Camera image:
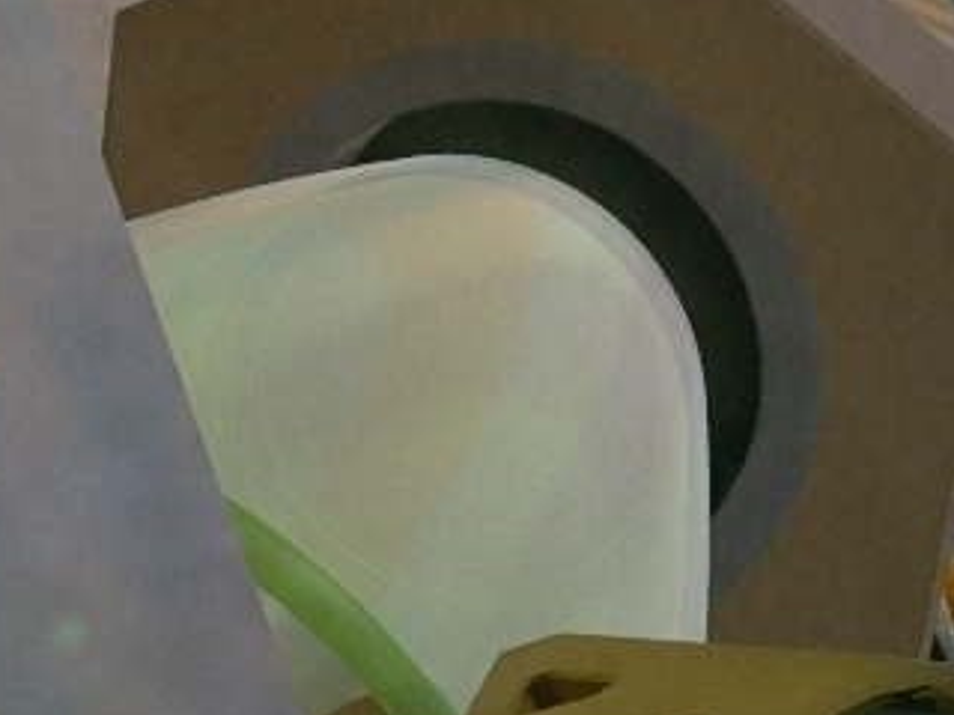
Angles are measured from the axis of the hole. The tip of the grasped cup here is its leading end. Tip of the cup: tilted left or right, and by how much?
Left by 3°
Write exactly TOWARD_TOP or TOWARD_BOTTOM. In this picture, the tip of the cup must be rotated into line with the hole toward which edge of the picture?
TOWARD_TOP
